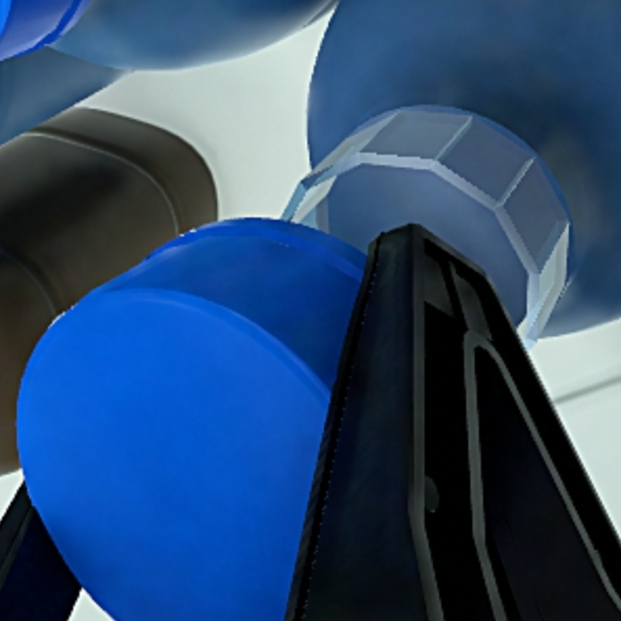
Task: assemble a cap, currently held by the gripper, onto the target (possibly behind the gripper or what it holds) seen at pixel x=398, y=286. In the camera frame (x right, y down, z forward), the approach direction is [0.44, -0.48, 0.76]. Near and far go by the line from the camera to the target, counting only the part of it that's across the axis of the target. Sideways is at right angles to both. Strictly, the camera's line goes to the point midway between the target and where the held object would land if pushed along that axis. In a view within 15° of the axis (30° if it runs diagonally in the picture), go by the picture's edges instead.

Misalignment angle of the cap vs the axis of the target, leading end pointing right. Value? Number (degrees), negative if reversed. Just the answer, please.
7
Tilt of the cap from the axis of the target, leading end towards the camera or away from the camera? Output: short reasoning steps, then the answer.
Leading end at [279, 414]
10 mm back along its center line: [232, 455]
If it were straight, that would be at [236, 469]
The difference has a component of 7.1 px towards the camera
At about 6.83 px/mm, that's 7.1 / 6.83 = 1.0 mm
Its rear end leans asin(1.0 / 10) = 6° that way, so its leading end points away from the camera
Answer: Away
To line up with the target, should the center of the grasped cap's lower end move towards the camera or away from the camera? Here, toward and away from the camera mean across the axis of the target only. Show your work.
Leading end at [279, 414], target at [398, 286]
Gap along the axis ≈ 29.7 mm
Pushed straight on, it lands at [379, 287]
Its miss has a component of 12.1 px away from the camera
Scale that way ≈ 6.45 px/mm
Offset = 12.1 / 6.45 = 1.9 mm
Answer: Towards
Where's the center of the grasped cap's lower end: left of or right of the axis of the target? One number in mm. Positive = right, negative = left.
-1.9
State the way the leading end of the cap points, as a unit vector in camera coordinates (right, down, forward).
[0.48, -0.34, 0.81]
